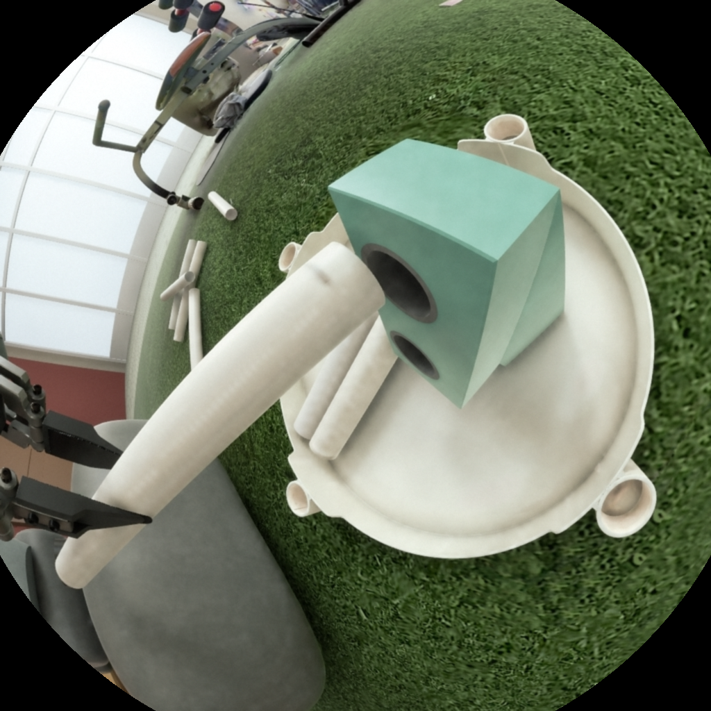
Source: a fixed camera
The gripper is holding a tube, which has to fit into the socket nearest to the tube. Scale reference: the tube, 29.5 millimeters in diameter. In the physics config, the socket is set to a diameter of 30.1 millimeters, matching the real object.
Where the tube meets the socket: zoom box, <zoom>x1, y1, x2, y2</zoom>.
<zoom>150, 120, 520, 490</zoom>
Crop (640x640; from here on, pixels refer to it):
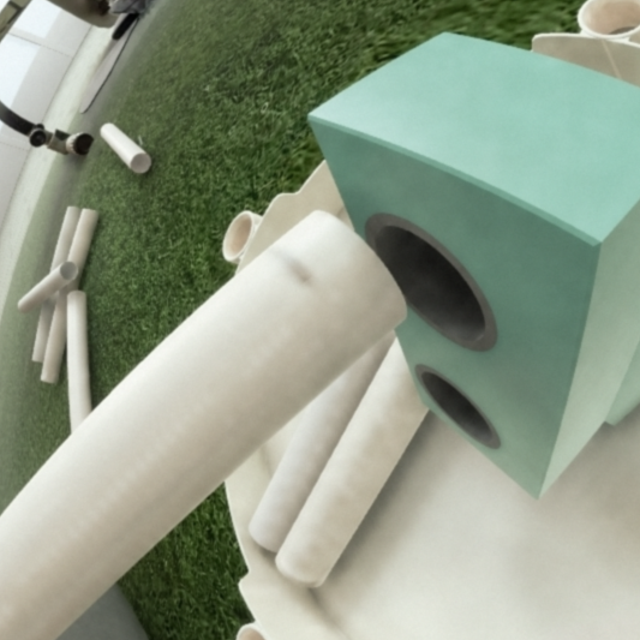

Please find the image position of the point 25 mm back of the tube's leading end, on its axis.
[267, 343]

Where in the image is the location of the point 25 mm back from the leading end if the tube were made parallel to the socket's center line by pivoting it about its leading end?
[270, 346]

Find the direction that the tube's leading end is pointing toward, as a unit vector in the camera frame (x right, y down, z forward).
[0.74, -0.67, 0.06]

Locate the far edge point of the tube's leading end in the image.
[350, 278]

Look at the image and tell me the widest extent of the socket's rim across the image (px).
149

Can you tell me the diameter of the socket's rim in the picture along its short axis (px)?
56

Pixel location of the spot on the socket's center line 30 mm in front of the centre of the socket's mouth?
[320, 387]

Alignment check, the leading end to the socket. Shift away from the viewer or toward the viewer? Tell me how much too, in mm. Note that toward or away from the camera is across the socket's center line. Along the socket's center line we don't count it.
5 mm toward

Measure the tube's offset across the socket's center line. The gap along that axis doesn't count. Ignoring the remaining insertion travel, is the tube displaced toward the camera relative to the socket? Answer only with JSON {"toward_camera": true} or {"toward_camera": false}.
{"toward_camera": false}

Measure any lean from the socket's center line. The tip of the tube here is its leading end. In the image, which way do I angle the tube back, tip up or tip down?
Tip up

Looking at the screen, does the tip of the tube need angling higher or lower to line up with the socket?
Higher

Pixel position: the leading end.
[359, 265]

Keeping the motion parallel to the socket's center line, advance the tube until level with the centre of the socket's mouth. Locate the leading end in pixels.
[380, 247]

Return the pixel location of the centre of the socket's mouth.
[427, 285]

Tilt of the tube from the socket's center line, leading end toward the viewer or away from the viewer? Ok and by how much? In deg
3 degrees toward
